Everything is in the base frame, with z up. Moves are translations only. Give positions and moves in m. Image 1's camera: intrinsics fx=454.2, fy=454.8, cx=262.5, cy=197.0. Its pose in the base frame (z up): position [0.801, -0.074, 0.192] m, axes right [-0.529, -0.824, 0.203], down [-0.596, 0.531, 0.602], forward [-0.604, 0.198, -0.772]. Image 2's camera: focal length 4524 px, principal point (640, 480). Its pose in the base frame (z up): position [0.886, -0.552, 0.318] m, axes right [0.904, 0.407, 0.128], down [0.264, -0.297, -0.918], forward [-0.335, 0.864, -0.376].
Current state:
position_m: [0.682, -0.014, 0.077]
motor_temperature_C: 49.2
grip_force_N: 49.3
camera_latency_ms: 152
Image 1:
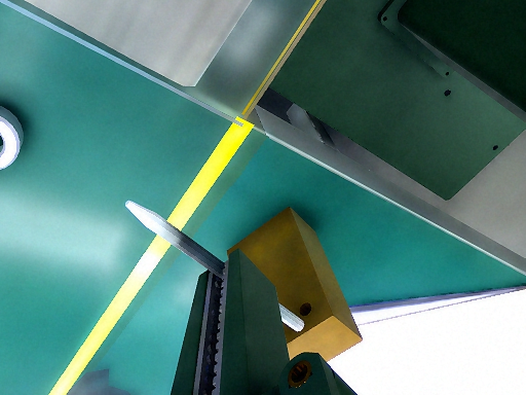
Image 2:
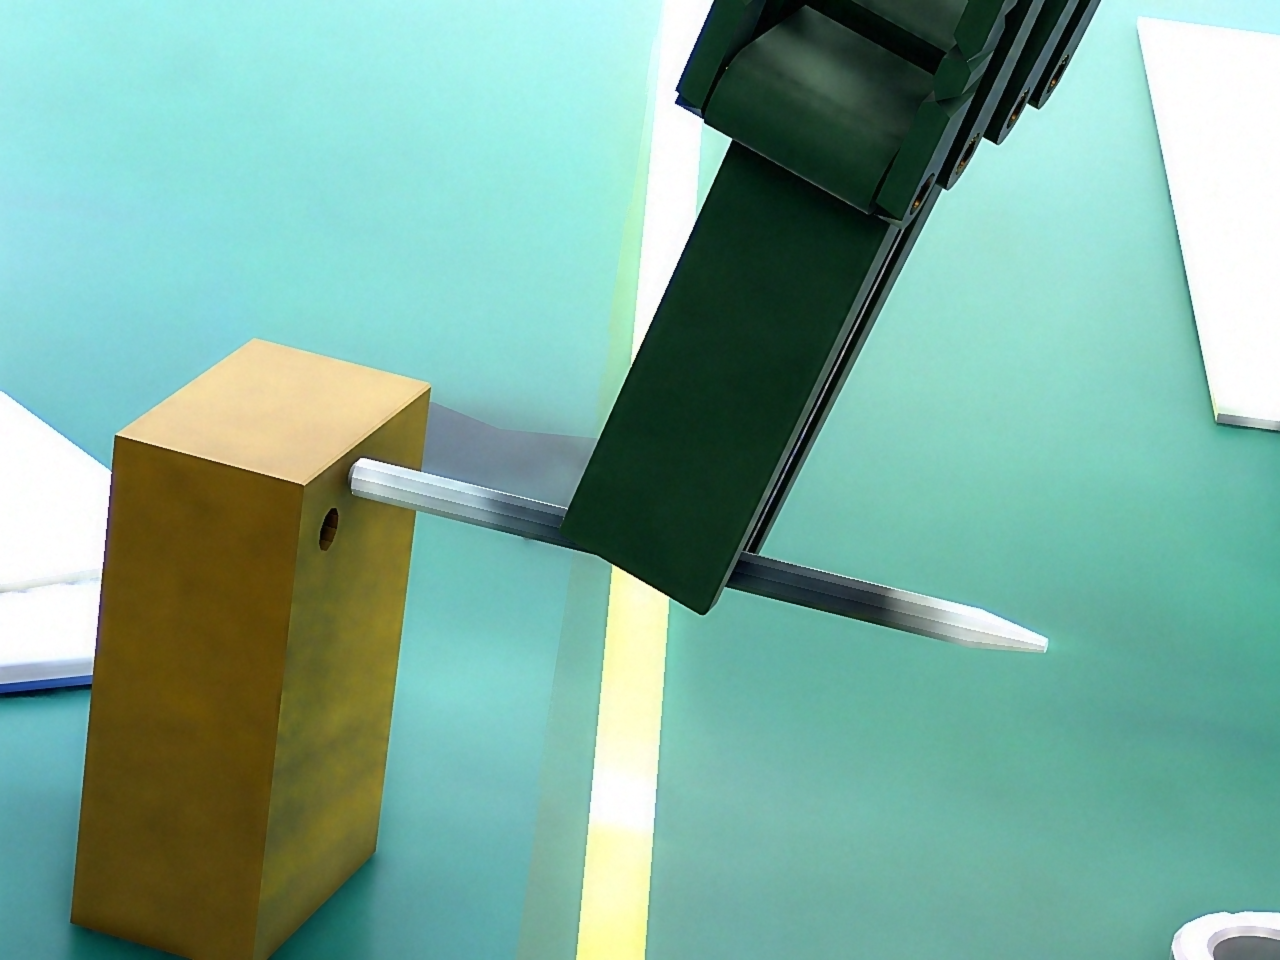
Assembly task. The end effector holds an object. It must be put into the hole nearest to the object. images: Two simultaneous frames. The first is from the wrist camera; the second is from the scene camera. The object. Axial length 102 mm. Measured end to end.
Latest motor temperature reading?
49.2 C
